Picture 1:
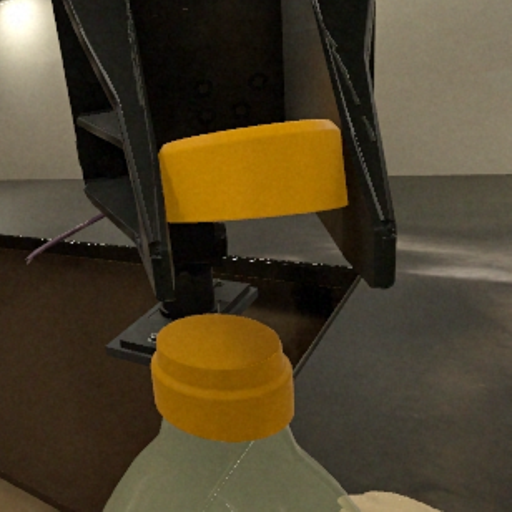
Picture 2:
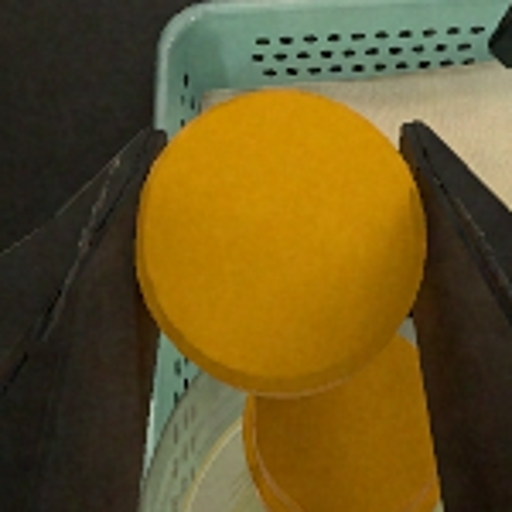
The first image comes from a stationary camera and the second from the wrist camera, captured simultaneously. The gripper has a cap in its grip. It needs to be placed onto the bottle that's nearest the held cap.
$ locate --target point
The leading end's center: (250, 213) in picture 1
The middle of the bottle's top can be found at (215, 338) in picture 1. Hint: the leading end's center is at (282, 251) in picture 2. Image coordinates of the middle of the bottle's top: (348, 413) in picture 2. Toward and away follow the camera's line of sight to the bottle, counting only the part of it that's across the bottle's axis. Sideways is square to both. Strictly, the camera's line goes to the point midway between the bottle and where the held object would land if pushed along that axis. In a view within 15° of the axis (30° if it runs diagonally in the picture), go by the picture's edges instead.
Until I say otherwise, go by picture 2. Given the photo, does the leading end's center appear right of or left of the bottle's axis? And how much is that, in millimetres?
left, 7.9 mm
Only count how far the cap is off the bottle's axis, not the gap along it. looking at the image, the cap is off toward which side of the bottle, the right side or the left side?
the left side
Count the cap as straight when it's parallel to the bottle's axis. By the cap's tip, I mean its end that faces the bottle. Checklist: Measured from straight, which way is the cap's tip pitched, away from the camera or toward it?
The tip is pitched 13° away from the camera.
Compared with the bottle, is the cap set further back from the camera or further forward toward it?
Further back
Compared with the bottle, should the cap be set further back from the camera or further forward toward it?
Further forward
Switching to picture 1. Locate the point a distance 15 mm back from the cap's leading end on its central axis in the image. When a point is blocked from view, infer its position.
(241, 139)
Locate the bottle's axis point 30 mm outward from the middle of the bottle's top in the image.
(204, 217)
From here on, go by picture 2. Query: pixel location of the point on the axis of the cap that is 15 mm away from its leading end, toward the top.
(278, 228)
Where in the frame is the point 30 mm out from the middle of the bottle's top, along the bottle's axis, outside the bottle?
(350, 344)
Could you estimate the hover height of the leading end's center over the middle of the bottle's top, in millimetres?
33.1 mm
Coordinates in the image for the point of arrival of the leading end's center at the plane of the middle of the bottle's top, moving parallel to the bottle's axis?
(290, 339)
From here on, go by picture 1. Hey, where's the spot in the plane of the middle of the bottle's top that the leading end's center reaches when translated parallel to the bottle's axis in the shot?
(260, 360)
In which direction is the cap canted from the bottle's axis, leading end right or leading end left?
right
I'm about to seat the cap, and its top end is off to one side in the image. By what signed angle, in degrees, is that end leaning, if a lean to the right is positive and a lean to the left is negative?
-2°
